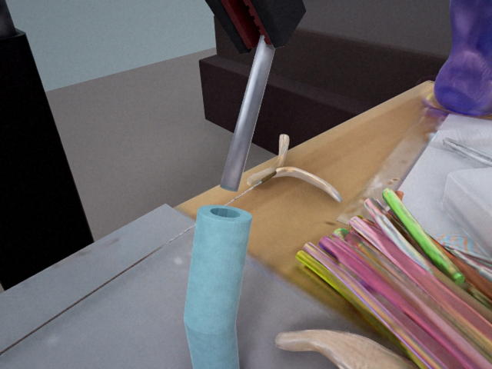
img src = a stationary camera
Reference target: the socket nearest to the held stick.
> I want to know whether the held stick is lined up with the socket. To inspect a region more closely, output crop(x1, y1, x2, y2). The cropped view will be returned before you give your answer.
crop(160, 100, 290, 230)
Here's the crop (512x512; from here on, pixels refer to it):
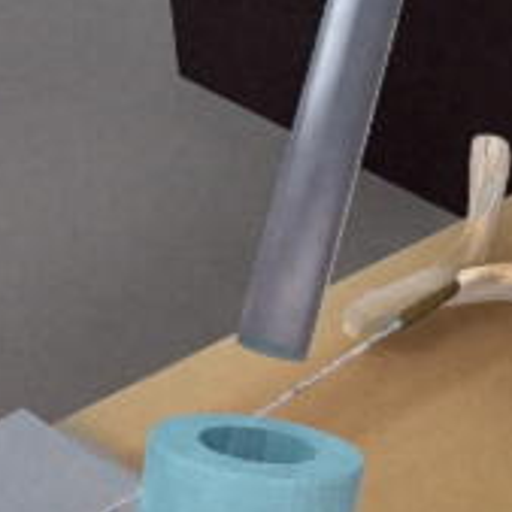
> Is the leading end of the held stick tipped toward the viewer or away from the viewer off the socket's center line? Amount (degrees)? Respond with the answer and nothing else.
23 degrees toward
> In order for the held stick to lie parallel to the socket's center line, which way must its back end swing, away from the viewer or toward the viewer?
Toward
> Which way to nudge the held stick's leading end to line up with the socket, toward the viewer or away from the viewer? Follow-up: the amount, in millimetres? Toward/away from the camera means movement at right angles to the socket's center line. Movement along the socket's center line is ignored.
0 mm
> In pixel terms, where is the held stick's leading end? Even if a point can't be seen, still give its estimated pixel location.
(271, 351)
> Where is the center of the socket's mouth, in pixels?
(257, 444)
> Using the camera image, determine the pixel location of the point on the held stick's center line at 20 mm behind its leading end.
(325, 149)
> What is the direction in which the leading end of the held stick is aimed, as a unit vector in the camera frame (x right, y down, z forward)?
[-0.24, 0.95, -0.20]
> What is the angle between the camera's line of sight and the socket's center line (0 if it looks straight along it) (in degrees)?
74
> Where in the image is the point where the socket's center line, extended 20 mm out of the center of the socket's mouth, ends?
(288, 234)
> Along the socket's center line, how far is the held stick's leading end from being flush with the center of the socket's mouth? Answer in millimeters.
9 mm
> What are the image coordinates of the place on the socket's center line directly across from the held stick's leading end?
(271, 350)
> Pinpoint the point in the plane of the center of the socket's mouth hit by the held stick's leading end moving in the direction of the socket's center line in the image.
(258, 445)
